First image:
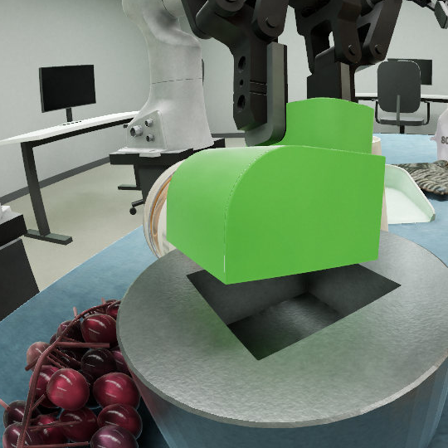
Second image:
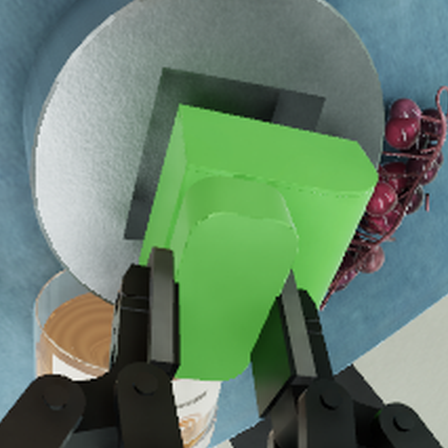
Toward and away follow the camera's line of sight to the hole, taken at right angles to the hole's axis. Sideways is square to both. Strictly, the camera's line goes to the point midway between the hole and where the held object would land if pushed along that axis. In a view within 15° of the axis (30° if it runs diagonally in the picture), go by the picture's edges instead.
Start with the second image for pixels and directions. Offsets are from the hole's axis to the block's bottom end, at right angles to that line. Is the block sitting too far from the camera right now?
Yes
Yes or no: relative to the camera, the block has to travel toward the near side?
Yes
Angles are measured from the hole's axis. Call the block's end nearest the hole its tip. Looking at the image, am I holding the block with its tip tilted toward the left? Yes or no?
No
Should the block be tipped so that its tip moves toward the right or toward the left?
Its tip should move toward the left.
